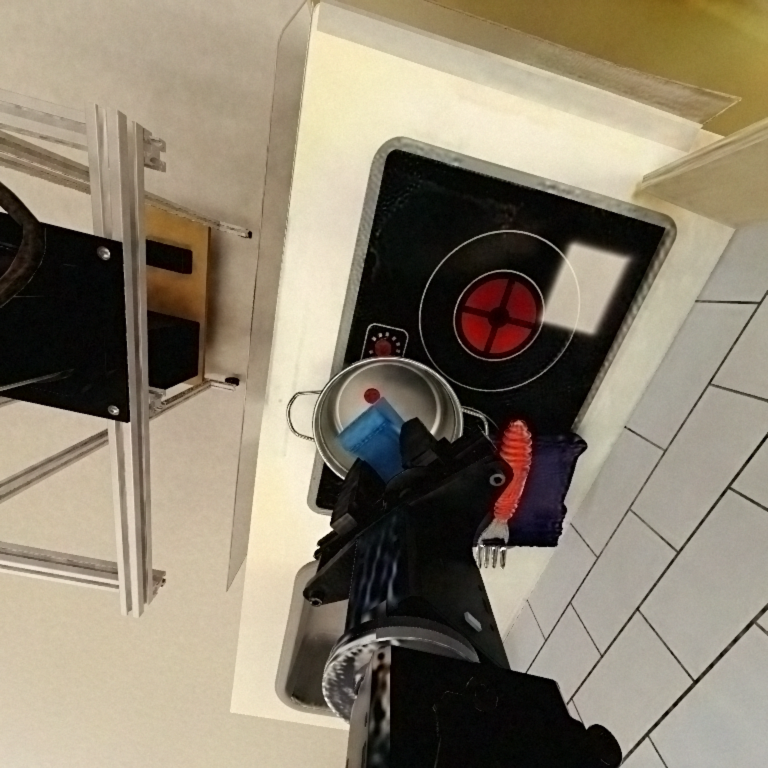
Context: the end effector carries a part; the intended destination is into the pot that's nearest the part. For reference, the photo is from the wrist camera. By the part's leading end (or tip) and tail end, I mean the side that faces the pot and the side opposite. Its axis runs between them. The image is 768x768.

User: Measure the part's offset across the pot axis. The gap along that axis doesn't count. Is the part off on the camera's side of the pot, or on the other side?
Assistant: the other side
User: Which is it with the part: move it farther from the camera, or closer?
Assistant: Move it closer to the camera, 6.1 mm.
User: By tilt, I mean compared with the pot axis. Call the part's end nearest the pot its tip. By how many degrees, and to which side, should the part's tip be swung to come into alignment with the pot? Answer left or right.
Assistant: 8 degrees, left
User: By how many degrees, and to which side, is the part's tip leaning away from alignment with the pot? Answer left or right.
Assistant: 8 degrees, right
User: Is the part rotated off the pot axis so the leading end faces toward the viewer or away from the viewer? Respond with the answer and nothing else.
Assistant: away
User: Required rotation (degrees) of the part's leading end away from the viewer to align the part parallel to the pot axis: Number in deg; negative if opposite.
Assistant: -11
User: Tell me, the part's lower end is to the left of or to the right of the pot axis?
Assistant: right
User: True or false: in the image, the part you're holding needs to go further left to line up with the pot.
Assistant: True
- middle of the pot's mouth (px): (387, 430)
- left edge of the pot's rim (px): (315, 432)
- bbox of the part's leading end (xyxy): [349, 395, 448, 498]
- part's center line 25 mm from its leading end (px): (392, 464)
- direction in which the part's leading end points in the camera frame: [0.16, -0.14, 0.98]
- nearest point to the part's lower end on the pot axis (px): (387, 439)
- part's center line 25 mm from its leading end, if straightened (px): (399, 472)
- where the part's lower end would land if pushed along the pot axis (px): (397, 438)
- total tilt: 13 degrees
